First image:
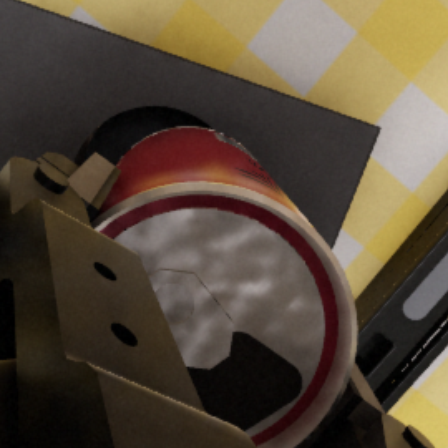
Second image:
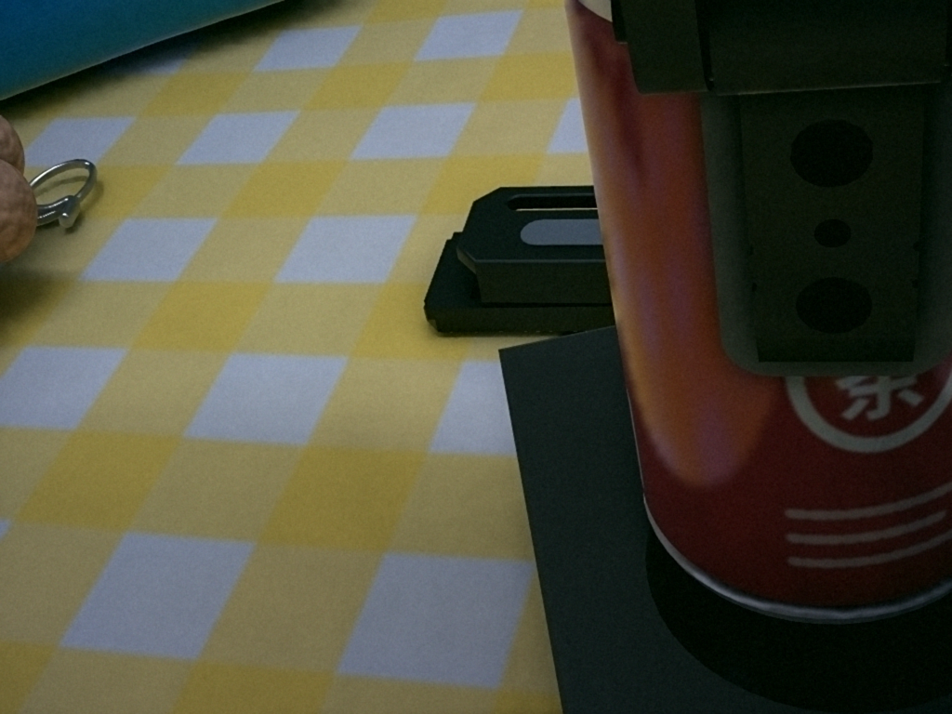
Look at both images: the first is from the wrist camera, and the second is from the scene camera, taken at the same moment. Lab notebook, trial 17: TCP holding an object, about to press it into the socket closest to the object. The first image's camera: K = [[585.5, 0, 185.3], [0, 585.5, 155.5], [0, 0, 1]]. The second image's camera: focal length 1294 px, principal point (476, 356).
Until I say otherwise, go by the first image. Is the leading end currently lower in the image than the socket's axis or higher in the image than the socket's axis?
lower

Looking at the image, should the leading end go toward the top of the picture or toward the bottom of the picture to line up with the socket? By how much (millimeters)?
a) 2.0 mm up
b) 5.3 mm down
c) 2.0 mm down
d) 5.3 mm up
d

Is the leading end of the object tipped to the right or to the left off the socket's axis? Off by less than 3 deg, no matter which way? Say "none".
none

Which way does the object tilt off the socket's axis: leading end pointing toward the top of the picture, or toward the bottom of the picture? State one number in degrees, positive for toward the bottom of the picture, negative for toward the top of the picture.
1
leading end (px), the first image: (187, 209)
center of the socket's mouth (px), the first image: (154, 191)
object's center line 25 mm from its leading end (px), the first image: (189, 232)
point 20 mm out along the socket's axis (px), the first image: (151, 207)
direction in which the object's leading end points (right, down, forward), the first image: [-0.02, -0.15, 0.99]
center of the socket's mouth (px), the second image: (835, 550)
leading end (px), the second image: (823, 484)
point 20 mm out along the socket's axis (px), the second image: (834, 446)
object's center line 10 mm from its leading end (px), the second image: (821, 433)
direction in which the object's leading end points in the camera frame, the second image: [0.19, 0.75, 0.63]
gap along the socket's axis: 1.3 mm
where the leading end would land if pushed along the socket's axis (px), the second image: (823, 490)
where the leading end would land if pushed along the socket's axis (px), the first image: (187, 208)

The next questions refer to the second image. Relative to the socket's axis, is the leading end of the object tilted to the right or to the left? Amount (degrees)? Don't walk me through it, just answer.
1 deg right
